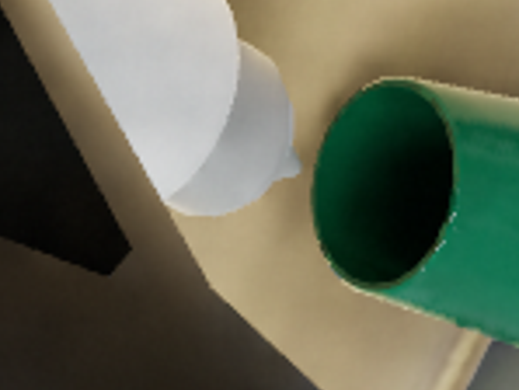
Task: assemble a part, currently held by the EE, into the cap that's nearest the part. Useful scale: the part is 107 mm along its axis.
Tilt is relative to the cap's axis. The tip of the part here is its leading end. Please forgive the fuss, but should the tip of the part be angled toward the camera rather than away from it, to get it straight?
Yes
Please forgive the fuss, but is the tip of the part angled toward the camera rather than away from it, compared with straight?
No
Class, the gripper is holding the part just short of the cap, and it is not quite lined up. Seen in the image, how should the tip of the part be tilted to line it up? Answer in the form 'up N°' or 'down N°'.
up 8°
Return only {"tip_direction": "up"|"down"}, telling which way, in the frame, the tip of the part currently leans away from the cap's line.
{"tip_direction": "down"}
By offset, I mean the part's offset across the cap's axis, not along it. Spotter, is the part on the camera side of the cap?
No
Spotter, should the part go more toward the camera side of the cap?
Yes
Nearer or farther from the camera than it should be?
farther
